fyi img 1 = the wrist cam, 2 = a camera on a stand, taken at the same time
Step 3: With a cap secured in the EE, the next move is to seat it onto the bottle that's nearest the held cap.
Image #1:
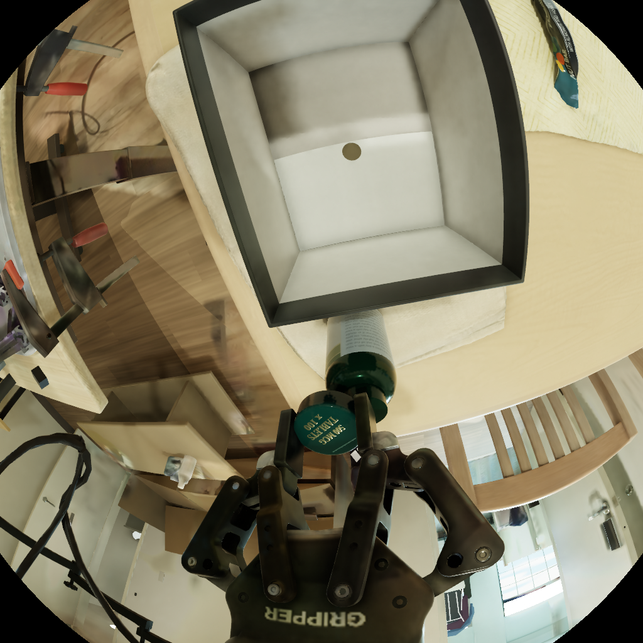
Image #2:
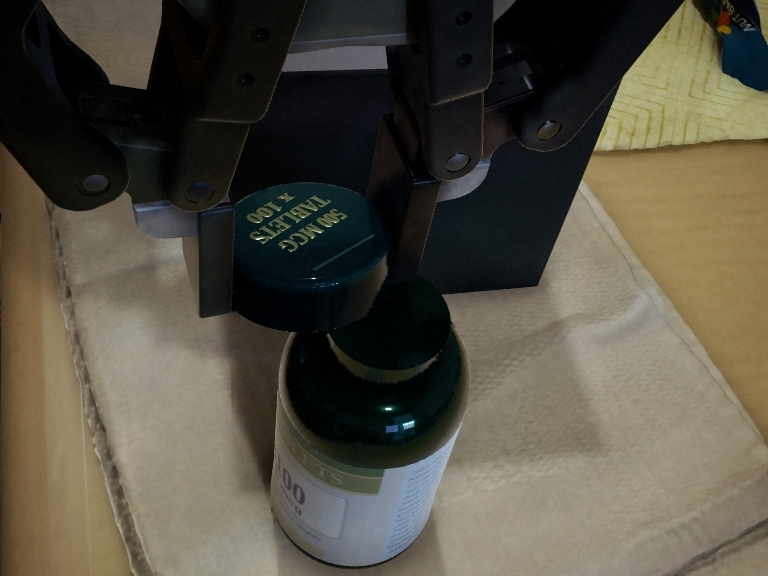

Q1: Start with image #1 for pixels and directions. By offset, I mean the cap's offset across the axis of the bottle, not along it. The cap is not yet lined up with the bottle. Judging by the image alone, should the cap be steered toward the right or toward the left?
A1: Toward the right
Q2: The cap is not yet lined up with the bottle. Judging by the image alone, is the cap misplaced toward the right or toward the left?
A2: Toward the left
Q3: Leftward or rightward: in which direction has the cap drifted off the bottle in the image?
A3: Leftward
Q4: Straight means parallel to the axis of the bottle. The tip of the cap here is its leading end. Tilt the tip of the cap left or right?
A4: Left
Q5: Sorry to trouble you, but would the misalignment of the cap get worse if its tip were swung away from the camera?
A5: Yes
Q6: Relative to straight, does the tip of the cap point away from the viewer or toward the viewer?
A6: away
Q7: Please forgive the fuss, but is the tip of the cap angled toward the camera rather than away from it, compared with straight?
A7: No
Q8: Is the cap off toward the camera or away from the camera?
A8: toward the camera
